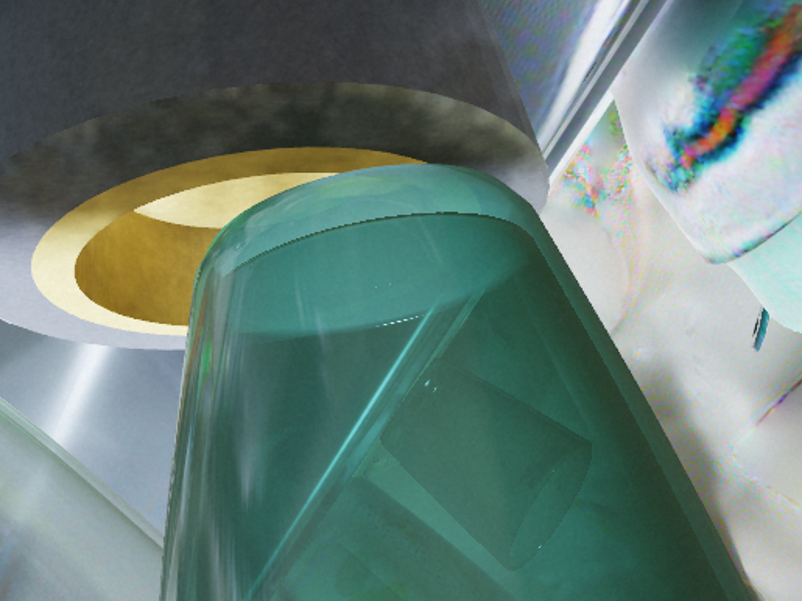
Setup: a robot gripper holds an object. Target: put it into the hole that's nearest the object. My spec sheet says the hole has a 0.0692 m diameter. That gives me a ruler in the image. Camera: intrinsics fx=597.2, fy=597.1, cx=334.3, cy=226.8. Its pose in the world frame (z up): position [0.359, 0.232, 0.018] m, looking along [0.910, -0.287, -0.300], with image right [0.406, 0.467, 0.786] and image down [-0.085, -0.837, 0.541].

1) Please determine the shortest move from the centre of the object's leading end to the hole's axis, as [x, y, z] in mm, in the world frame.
[-2.0, -15.0, -12.0]
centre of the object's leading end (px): [362, 243]

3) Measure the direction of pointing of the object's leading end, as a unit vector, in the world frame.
[0.38, 0.56, -0.74]
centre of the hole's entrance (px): [269, 268]
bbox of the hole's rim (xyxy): [74, 173, 447, 326]

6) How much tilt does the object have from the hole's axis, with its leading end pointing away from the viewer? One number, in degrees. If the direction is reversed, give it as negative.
-1
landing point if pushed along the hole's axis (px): [360, 236]
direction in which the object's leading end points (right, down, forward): [-0.17, -0.90, 0.41]

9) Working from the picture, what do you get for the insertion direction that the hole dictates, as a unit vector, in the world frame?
[0.39, 0.54, -0.74]
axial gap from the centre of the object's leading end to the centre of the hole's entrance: 1.4 mm
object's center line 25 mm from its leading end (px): [390, 381]

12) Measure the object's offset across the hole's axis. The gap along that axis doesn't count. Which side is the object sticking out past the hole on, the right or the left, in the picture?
right
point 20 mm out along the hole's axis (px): [283, 371]

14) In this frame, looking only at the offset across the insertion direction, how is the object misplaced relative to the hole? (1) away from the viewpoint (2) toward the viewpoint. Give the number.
2

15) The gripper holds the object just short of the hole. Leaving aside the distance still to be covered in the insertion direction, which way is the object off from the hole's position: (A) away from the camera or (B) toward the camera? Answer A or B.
B
